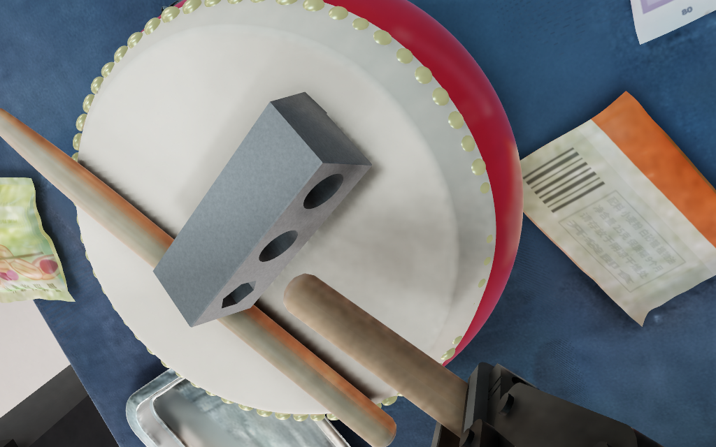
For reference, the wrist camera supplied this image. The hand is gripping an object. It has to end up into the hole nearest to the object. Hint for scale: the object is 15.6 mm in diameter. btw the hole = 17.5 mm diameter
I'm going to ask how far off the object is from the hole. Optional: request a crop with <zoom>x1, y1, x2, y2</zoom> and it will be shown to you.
<zoom>170, 177, 440, 447</zoom>
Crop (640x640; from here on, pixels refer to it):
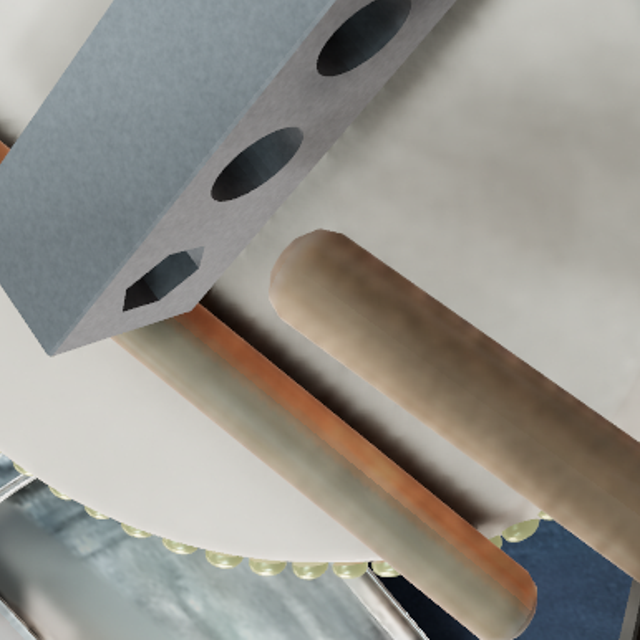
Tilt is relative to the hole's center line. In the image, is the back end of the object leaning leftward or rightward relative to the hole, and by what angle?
Rightward, 16°
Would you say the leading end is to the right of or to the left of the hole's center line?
left
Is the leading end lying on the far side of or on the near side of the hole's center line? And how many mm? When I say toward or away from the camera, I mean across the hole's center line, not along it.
2.5 mm to the near side
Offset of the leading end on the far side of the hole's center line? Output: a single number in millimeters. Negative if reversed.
-2.5
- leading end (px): [286, 257]
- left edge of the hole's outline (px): [212, 198]
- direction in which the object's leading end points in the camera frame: [-0.81, -0.53, 0.23]
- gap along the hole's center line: 15.7 mm
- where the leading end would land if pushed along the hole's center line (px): [227, 180]
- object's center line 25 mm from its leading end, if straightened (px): [387, 388]
